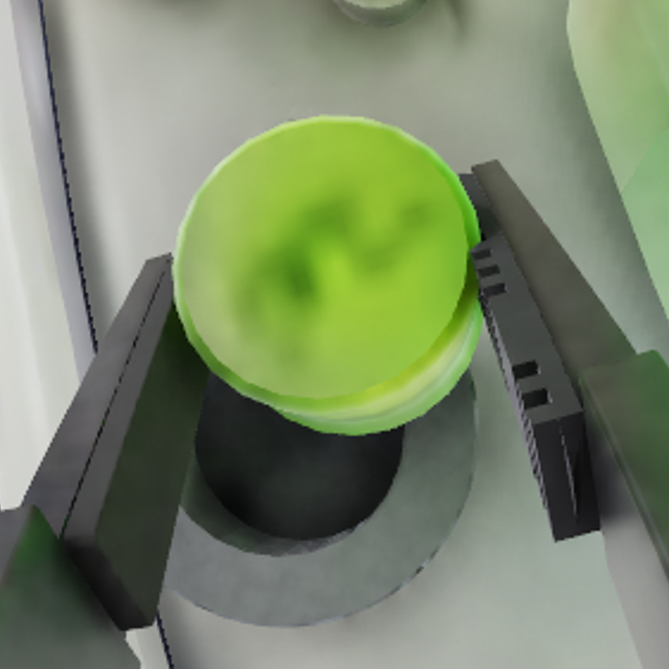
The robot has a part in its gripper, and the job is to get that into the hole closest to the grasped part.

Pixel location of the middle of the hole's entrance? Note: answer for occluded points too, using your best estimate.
x=274, y=429

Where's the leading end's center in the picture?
x=353, y=305

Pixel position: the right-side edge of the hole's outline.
x=404, y=429

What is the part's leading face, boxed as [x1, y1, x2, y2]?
[229, 184, 484, 435]

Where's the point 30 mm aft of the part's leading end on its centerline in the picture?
x=306, y=250

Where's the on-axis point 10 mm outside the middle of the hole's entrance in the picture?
x=259, y=428

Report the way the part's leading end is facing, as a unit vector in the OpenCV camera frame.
[0.19, 0.19, 0.96]

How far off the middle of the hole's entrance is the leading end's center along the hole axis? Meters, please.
Can't tell exactly from nearly end-on: probably 0.000 to 0.011 m. A look from the side would help.

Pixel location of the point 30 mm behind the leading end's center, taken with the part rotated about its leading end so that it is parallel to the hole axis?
x=321, y=263

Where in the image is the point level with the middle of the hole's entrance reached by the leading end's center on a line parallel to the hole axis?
x=356, y=308

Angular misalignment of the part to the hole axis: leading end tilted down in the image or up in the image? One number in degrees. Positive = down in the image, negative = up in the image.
+3.0

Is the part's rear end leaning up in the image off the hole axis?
Yes

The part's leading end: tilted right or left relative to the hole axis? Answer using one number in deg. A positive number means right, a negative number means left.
+3.1

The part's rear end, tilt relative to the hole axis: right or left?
Left

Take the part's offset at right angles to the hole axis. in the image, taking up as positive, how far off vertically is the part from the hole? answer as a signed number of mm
+18 mm

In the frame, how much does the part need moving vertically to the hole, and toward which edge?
18 mm, toward the bottom edge
